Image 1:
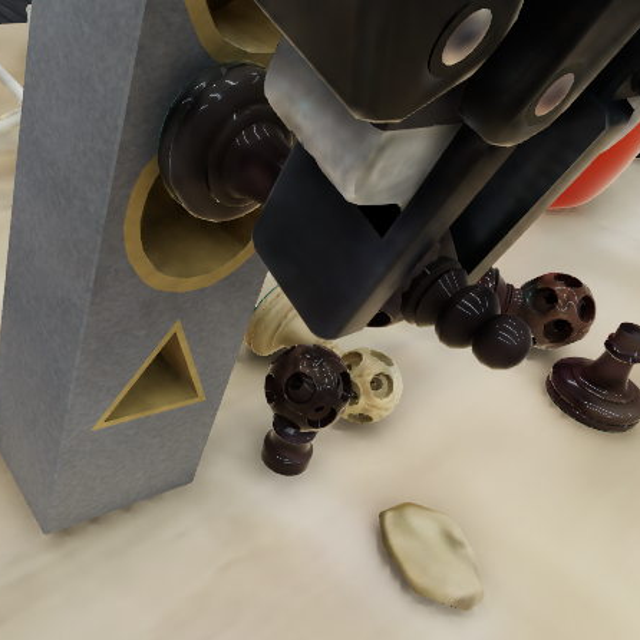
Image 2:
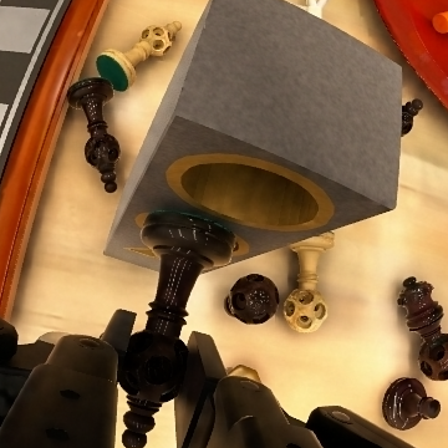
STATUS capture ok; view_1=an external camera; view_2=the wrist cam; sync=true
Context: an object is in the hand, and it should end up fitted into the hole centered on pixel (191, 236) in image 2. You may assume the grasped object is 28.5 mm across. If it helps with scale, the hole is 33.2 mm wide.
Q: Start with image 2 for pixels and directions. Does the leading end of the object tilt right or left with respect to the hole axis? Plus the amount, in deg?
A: Right, 0.4°

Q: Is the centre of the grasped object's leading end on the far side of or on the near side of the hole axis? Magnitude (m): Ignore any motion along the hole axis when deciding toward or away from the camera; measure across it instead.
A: Near side, 0.0172 m

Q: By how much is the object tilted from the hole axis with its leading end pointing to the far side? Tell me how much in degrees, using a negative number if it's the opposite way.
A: -0.7

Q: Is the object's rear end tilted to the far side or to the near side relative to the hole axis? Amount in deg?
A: Far side, 0.7°
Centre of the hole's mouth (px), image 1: [209, 209]
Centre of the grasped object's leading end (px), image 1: [219, 135]
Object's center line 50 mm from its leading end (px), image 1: [416, 284]
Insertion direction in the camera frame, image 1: [-0.56, -0.60, 0.58]
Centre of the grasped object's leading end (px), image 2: [192, 227]
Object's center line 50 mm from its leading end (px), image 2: [145, 391]
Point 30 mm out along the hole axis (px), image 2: [168, 322]
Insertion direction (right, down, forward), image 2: [0.26, -0.95, 0.17]
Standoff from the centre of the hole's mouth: 0.0020 m
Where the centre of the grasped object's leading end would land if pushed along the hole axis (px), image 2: [193, 221]
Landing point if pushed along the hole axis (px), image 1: [213, 130]
